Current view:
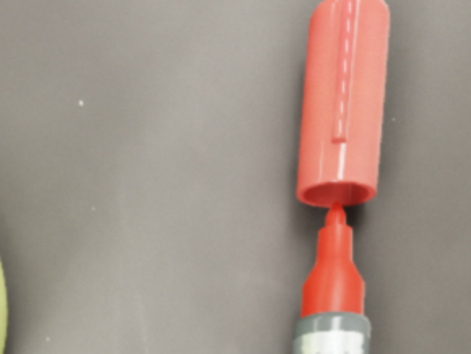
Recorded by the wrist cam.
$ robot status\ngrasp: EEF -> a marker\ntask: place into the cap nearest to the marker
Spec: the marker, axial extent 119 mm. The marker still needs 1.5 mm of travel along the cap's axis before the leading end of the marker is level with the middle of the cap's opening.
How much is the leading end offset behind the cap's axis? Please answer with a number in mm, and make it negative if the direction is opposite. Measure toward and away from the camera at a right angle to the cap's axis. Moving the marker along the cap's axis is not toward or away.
0

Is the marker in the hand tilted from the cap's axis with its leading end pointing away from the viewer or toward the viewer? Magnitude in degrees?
away, 8 degrees

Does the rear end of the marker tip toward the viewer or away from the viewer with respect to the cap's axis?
toward

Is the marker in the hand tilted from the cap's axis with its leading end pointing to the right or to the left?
left

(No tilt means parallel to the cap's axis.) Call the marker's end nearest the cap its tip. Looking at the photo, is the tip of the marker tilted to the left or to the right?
To the left.

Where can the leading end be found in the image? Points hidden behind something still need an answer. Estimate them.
[336, 202]

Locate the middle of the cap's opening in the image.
[335, 195]

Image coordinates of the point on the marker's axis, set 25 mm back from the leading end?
[331, 316]

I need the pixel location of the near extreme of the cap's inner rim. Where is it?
[336, 183]

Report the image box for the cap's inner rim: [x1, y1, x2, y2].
[302, 183, 369, 205]

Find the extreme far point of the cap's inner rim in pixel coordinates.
[335, 205]

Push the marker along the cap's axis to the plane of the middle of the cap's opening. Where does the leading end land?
[337, 194]
